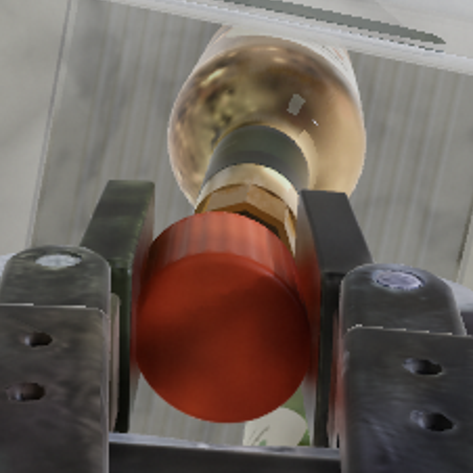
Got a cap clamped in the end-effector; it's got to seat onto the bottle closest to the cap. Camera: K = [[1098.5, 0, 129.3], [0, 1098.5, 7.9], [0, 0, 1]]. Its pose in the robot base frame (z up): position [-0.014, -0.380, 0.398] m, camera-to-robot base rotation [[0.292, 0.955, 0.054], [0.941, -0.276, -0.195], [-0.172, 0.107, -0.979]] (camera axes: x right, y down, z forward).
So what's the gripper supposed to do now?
Swing the cap's rear end 6° left, pivoting on its leading end. Move the cap 1.8 mm right and 5.8 mm farther from the camera. Then slide it straight on.
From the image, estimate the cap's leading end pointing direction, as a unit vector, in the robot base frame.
[-0.06, -0.09, -0.99]
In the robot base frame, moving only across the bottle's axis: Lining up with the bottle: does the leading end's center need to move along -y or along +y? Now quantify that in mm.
-y, 1.3 mm
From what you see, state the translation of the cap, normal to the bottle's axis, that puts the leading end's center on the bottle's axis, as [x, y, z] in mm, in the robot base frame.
[5.9, -1.3, 0.0]
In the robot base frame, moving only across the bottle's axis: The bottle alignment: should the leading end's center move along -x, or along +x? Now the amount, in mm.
+x, 5.9 mm
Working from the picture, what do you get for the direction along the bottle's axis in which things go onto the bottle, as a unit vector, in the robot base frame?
[0.00, 0.00, -1.00]
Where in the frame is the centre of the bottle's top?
(240, 255)
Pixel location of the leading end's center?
(220, 287)
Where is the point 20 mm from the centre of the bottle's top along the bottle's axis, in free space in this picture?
(230, 297)
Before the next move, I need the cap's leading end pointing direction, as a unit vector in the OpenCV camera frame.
[0.07, -0.14, 0.99]
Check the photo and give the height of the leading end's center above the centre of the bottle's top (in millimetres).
32.2 mm
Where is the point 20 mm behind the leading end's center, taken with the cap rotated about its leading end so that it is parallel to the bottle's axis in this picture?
(205, 345)
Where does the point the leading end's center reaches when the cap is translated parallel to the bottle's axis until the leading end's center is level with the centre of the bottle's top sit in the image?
(237, 220)
